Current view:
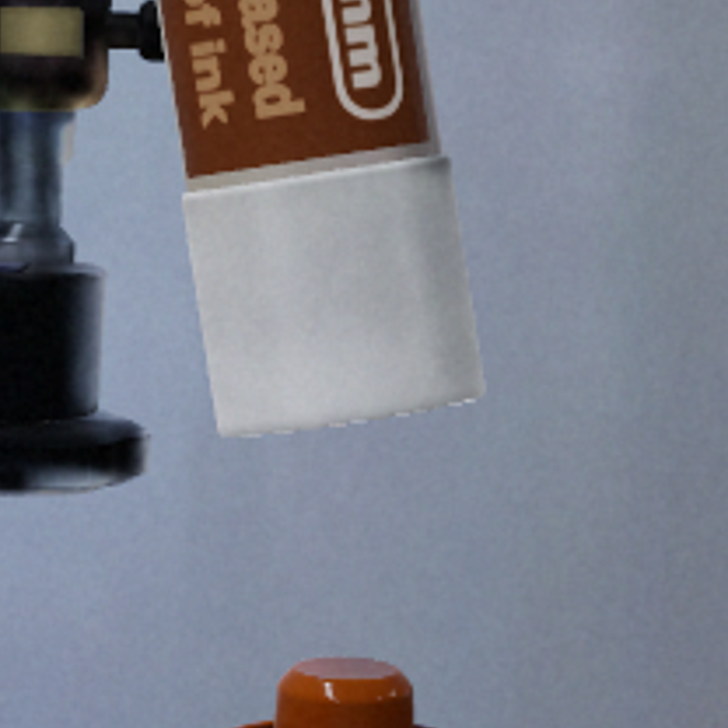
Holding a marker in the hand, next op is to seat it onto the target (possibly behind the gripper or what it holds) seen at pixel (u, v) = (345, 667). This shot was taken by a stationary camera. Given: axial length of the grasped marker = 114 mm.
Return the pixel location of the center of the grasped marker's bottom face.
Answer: (352, 416)
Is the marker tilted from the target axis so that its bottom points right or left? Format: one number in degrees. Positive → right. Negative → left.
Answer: 10
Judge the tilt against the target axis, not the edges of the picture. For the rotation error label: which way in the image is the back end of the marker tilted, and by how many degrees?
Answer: Left, 10°
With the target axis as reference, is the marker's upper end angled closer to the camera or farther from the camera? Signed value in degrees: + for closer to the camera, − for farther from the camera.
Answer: -6
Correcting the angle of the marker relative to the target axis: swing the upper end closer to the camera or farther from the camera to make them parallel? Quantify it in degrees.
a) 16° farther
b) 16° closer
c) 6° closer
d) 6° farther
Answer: c
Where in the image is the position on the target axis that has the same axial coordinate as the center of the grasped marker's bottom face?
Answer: (353, 417)
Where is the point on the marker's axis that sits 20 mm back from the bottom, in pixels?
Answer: (306, 116)
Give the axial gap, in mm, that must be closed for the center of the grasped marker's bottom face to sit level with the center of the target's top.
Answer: 17.1 mm
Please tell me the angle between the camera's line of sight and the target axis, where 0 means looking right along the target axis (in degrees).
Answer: 77°
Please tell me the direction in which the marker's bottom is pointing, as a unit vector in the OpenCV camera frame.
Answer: [0.15, 0.98, 0.11]
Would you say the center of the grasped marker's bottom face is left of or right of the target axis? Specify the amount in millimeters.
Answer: 0.0 mm
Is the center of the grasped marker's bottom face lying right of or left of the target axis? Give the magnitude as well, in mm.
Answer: 0.0 mm
